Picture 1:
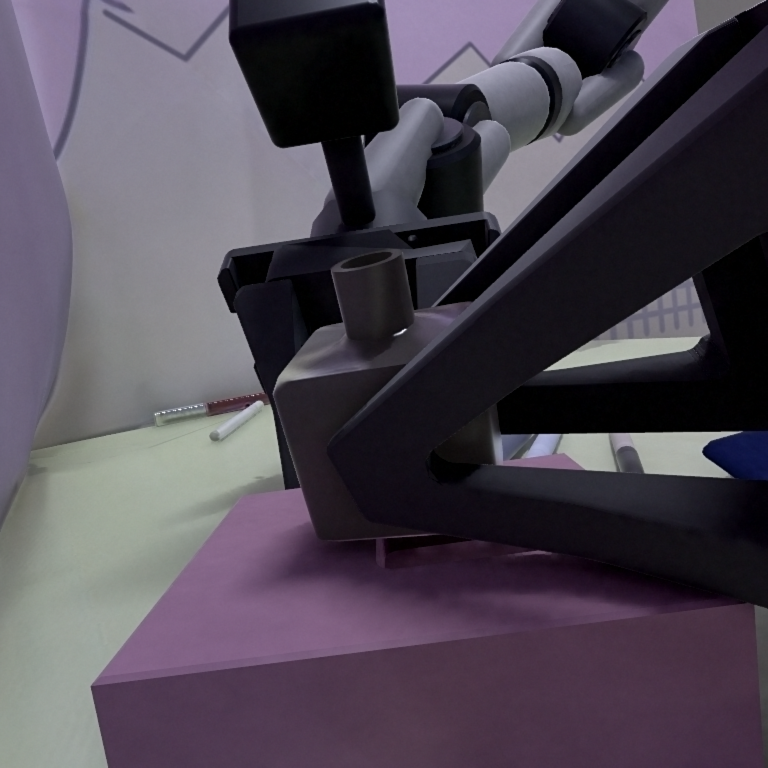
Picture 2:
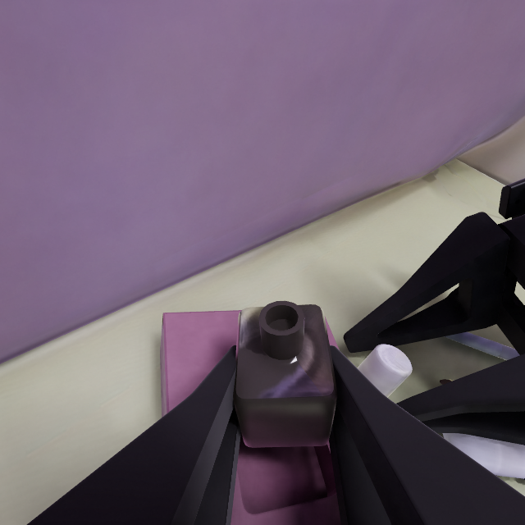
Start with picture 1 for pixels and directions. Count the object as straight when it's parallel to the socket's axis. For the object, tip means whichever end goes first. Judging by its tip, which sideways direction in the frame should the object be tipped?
Left
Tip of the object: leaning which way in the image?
Right
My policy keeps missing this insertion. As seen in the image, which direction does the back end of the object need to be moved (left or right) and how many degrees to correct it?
Right, 5 degrees
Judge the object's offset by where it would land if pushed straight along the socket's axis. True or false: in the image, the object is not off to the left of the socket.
False
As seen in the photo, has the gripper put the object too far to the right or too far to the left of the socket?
It has put it too far to the left.
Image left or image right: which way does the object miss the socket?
Image left
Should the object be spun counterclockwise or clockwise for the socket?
Counterclockwise
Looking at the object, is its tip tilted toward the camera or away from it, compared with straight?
away
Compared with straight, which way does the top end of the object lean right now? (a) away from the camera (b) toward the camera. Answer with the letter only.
b
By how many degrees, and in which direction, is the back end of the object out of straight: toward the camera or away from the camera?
15°, toward the camera
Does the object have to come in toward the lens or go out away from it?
in
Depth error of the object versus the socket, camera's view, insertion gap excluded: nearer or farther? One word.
farther
